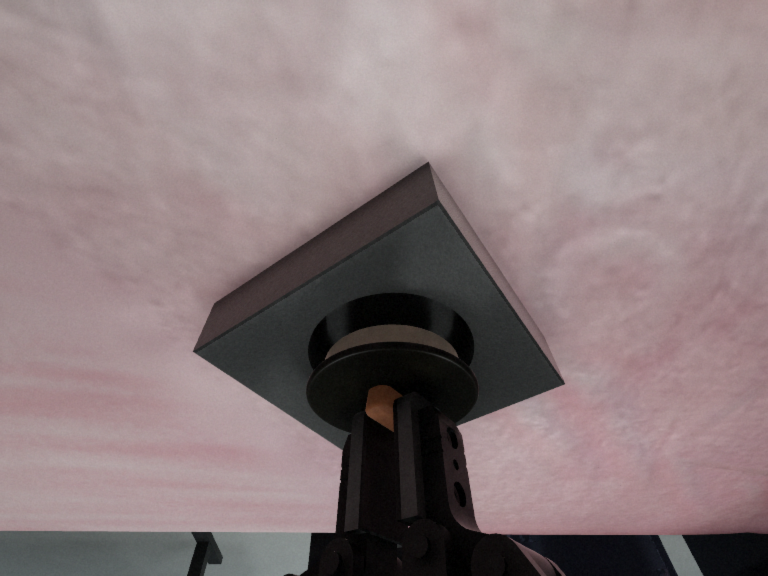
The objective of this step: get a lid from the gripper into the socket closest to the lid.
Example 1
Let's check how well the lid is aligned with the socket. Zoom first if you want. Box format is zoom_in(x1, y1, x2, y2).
zoom_in(270, 210, 560, 500)
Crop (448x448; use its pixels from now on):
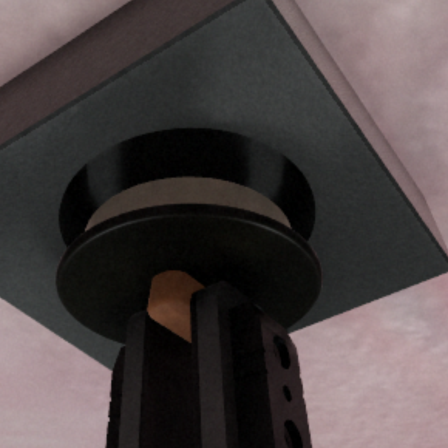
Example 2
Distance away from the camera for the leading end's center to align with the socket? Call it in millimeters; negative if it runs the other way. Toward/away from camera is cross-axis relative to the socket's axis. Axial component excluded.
-2.5
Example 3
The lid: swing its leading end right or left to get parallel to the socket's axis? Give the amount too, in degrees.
left, 1 deg
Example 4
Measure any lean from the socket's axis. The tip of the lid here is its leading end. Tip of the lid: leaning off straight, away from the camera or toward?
Toward
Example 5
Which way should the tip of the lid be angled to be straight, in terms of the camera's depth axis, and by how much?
Away from the camera, 5°
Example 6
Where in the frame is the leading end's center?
[188, 242]
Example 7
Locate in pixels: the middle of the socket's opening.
[187, 225]
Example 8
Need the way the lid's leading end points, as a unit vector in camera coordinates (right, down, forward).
[0.00, -0.70, 0.71]
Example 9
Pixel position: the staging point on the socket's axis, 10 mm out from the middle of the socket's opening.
[189, 259]
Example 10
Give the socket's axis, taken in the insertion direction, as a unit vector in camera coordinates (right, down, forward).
[-0.02, -0.63, 0.77]
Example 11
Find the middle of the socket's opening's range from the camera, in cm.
15.4 cm
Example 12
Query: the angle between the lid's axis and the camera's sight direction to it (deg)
55 deg
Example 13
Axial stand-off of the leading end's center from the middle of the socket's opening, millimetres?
3.0 mm
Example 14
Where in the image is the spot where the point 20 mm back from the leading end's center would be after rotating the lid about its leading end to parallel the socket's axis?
[191, 315]
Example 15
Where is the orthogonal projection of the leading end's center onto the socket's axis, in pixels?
[188, 235]
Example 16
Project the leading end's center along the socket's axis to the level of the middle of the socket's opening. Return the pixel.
[187, 232]
